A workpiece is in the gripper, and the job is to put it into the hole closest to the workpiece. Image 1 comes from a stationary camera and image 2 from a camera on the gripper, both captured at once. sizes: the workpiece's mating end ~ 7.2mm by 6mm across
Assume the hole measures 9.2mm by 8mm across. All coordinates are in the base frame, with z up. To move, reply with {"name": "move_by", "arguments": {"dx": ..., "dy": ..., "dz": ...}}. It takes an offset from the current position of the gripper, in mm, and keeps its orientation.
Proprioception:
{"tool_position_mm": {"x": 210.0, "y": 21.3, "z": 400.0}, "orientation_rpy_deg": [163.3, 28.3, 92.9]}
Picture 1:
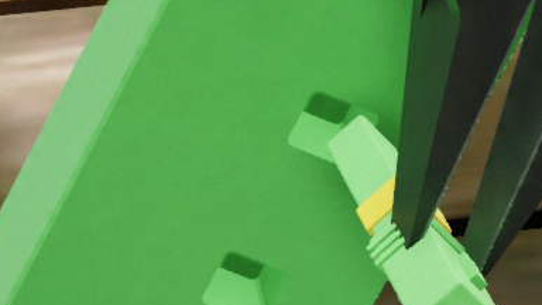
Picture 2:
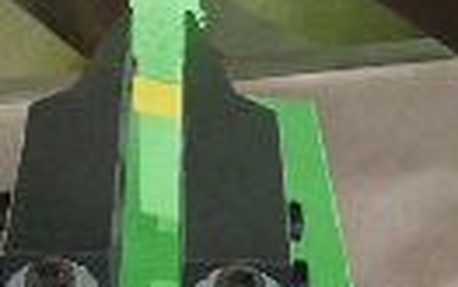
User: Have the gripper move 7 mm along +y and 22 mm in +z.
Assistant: {"name": "move_by", "arguments": {"dx": 0.0, "dy": 7.0, "dz": 22.0}}
